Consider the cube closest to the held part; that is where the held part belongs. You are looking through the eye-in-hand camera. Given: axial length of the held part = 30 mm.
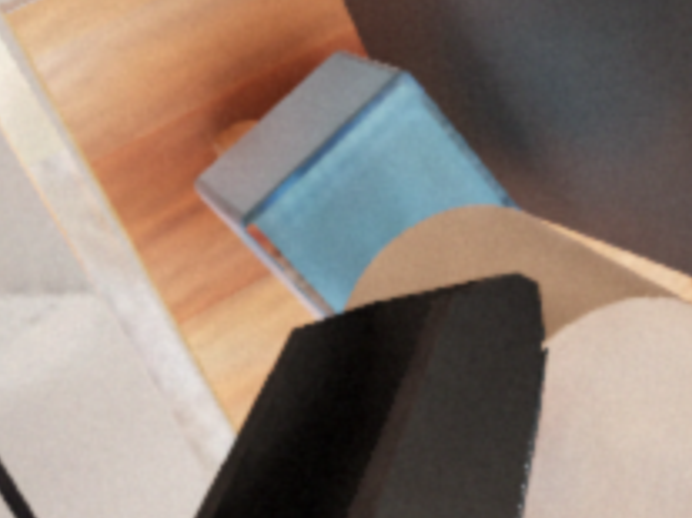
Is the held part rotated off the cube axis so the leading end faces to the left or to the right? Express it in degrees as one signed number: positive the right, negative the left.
-4

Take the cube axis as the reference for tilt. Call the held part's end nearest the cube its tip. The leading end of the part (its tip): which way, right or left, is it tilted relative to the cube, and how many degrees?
Left, 4°

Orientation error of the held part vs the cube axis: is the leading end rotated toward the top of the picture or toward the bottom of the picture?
up

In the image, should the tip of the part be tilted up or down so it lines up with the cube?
down
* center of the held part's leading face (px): (464, 340)
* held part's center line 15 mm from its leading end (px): (537, 394)
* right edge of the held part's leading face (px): (584, 319)
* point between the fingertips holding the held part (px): (571, 362)
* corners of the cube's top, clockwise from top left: (237, 224), (406, 66), (538, 228), (383, 379)
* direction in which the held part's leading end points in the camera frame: [-0.49, -0.30, 0.82]
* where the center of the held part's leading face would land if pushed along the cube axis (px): (327, 242)
